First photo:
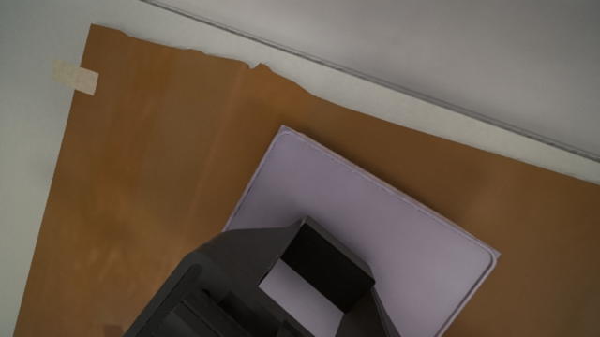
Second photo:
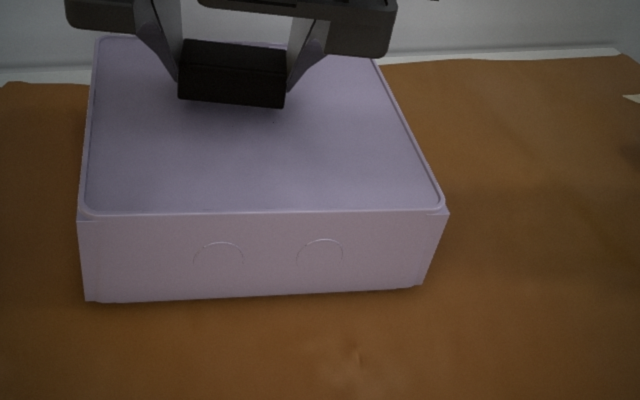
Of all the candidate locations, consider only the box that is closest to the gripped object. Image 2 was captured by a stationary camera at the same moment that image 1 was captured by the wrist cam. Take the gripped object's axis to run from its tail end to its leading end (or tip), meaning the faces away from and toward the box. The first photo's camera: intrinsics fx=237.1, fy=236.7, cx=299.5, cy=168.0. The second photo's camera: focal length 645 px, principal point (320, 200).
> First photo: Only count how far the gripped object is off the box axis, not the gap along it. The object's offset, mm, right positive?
-2.0 mm

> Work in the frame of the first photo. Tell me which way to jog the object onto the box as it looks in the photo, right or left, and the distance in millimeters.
Right, 2.0 millimeters

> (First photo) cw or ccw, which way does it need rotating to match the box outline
ccw

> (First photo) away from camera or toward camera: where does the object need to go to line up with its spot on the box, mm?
away from camera, 17.1 mm
